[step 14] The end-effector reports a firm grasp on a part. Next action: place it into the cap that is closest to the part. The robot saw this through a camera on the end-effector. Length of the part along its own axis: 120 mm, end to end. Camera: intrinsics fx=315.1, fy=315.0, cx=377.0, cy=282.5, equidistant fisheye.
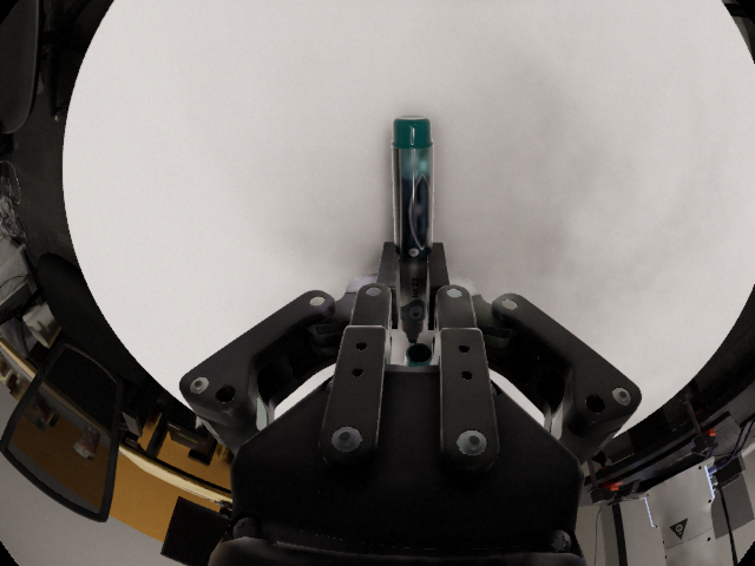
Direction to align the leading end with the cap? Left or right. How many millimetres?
4 mm right
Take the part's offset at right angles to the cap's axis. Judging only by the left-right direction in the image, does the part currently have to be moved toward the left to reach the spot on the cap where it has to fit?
No
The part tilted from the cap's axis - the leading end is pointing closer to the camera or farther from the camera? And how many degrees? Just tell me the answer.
1° farther
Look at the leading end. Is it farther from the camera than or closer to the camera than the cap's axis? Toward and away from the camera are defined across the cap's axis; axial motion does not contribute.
farther
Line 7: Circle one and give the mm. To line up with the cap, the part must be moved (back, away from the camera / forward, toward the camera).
Forward, toward the camera, 2 mm
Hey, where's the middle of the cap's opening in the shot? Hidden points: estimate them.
(419, 353)
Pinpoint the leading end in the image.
(413, 342)
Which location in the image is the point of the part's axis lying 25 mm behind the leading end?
(414, 310)
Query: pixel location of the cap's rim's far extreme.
(420, 344)
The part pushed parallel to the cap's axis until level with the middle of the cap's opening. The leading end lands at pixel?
(413, 350)
